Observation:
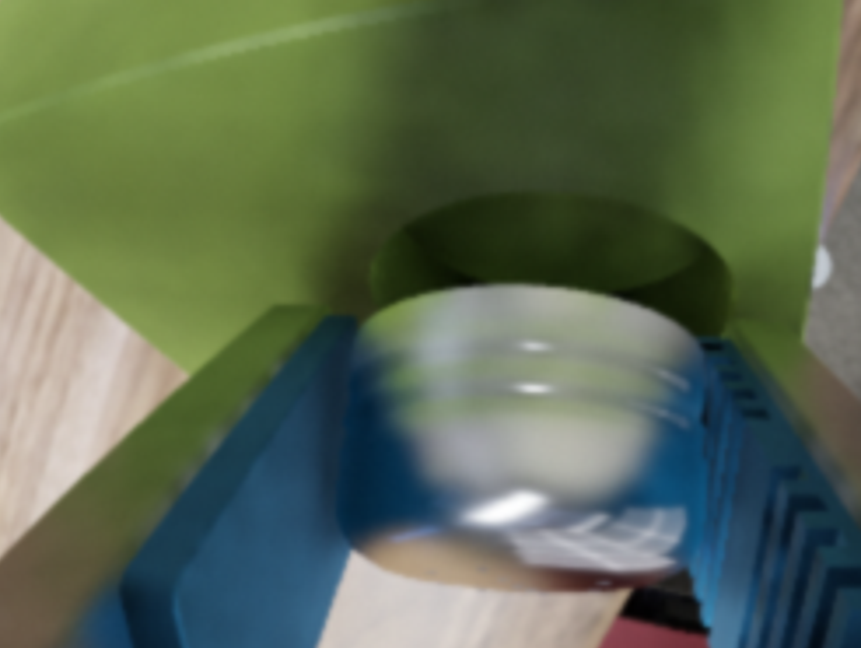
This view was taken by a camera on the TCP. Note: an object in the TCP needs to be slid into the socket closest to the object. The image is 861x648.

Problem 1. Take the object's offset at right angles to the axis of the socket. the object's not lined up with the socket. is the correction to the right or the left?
to the right
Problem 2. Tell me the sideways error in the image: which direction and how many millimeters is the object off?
Left, 2 mm
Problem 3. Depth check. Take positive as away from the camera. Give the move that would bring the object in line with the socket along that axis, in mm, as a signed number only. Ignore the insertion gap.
+3
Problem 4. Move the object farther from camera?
Yes
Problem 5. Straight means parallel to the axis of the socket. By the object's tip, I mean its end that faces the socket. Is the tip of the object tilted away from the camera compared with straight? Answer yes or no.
no
